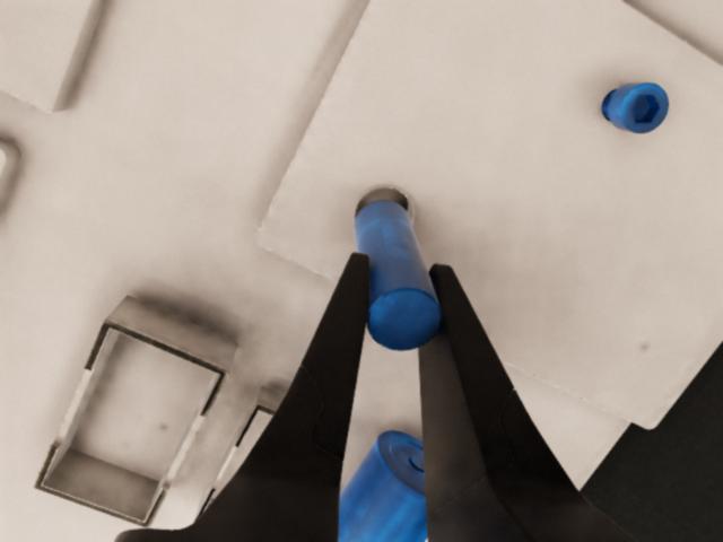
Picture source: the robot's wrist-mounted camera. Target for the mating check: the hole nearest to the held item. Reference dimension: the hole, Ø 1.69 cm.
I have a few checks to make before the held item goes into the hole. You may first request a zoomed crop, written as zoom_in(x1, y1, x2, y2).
zoom_in(270, 150, 470, 350)
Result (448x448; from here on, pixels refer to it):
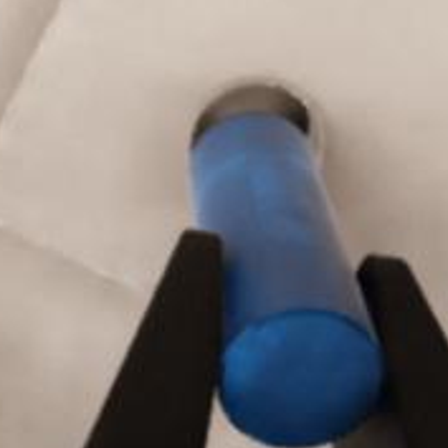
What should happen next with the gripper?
Swing the held item's rear end 10° up in the image, pivoting on its leading end. Shift the held item 1.4 mm right and 0.7 mm up in the image. Then push it straight in.
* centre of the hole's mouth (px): [257, 149]
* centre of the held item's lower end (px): [251, 168]
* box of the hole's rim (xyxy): [192, 84, 322, 211]
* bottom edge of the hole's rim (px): [256, 212]
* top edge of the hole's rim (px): [258, 84]
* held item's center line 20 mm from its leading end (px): [268, 241]
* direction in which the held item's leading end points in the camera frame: [-0.07, -0.48, 0.88]
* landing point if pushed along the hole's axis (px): [246, 154]
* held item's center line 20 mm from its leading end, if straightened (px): [267, 213]
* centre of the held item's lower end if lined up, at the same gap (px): [262, 163]
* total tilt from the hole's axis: 10°
